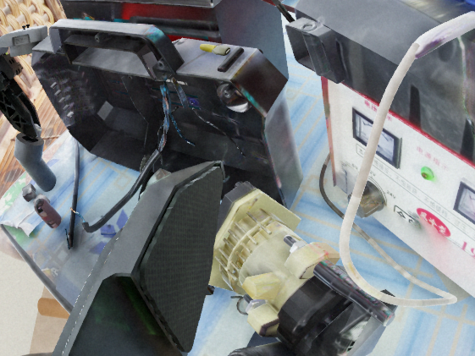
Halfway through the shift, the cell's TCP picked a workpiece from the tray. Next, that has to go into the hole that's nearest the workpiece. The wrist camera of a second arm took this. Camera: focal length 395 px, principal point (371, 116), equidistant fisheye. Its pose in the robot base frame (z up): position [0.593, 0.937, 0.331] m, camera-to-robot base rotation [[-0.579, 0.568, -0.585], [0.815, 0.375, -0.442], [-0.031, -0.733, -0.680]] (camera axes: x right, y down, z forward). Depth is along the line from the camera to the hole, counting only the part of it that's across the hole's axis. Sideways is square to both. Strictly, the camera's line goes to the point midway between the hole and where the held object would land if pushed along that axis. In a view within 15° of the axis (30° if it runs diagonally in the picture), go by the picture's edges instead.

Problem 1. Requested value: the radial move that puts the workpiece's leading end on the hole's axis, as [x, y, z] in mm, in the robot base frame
[1.9, 1.1, 1.8]
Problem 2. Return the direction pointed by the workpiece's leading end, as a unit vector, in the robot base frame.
[0.74, -0.03, -0.67]
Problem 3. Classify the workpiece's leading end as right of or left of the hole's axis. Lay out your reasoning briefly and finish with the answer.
Leading end at (32, 135), hole at (30, 138)
Gap along the axis ≈ 4.7 mm
Pushed straight in, it lands at (31, 138)
Its miss has a component of 1.6 px right
Scale that way ≈ 0.72 px/mm
Offset = 1.6 / 0.72 = 2.2 mm
=> Right
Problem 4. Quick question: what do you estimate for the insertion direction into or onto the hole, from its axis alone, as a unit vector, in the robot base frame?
[0.70, 0.00, -0.72]
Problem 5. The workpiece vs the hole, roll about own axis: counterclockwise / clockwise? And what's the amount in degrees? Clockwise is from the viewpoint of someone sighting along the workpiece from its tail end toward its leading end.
Can't tell exactly from this view: somewhere between 14 degrees clockwise and 21 degrees counterclockwise. I'd look again from closer, or from another side.
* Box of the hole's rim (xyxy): [20, 134, 39, 143]
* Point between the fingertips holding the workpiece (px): (38, 134)
